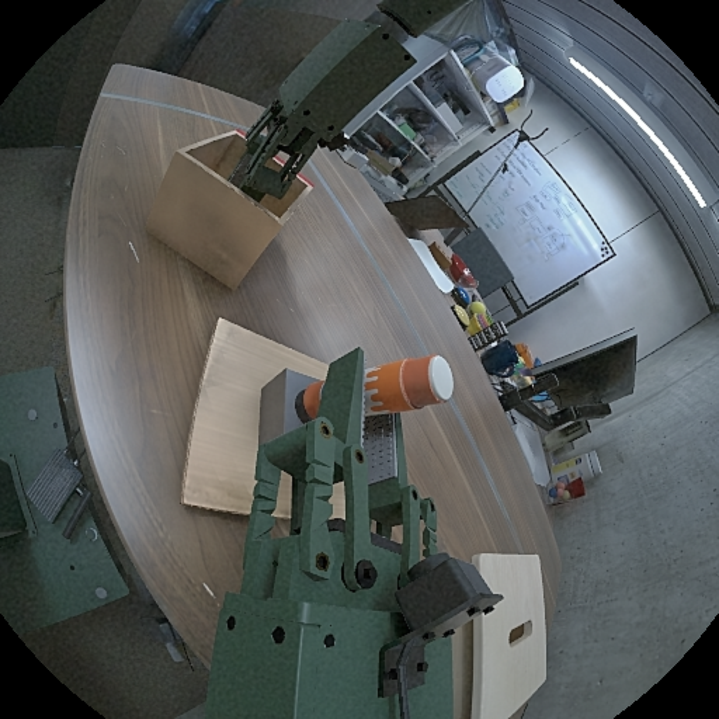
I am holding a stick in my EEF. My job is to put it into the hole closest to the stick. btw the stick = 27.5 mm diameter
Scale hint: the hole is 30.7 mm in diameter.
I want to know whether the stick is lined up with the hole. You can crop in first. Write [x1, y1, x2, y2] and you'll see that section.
[260, 270, 430, 440]
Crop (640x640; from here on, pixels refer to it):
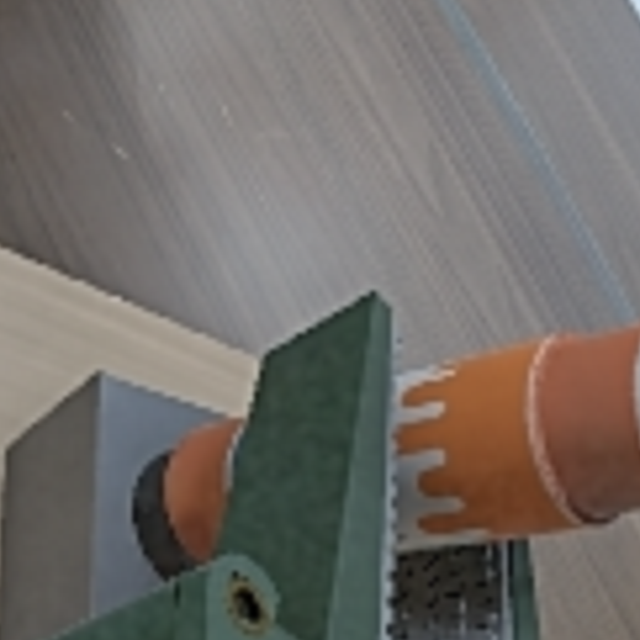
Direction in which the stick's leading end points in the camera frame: [-0.74, 0.21, 0.64]
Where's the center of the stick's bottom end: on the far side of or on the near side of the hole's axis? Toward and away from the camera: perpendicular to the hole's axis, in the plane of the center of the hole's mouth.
Far side
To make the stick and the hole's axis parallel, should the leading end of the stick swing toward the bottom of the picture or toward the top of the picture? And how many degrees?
14° down
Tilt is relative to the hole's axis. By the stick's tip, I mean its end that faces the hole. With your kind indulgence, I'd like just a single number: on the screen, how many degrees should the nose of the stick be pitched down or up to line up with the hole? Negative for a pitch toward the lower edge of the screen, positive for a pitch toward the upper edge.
-14°
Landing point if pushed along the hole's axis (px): (205, 507)
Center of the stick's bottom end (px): (222, 497)
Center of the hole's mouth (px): (201, 525)
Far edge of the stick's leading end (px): (270, 471)
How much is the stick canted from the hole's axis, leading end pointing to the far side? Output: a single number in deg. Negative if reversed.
+4
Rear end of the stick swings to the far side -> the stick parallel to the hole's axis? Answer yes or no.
Yes
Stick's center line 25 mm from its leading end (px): (318, 480)
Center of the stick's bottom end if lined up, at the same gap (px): (219, 515)
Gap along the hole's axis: 5.5 mm
